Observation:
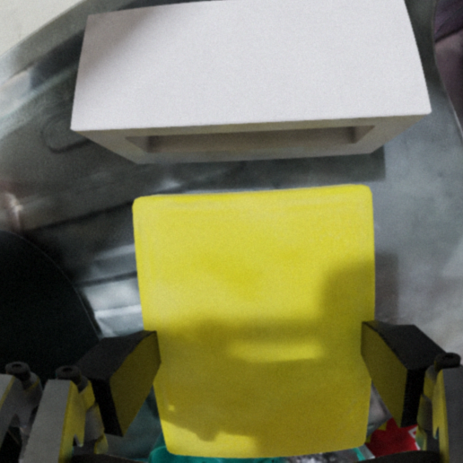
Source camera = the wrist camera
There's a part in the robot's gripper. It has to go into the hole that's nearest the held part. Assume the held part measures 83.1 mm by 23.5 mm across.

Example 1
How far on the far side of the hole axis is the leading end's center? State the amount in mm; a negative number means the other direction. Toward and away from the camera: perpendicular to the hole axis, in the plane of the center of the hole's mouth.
0.5

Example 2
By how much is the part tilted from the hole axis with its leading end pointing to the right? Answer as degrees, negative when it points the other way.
-0.9

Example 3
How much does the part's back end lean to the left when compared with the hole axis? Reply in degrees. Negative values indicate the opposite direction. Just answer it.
-0.9

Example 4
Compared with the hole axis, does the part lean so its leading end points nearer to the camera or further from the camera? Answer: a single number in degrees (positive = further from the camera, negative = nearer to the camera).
-7.1
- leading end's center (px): [251, 191]
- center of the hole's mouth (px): [250, 141]
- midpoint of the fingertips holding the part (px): [259, 327]
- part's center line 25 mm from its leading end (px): [255, 258]
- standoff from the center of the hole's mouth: 18.7 mm
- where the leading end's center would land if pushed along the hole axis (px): [249, 141]
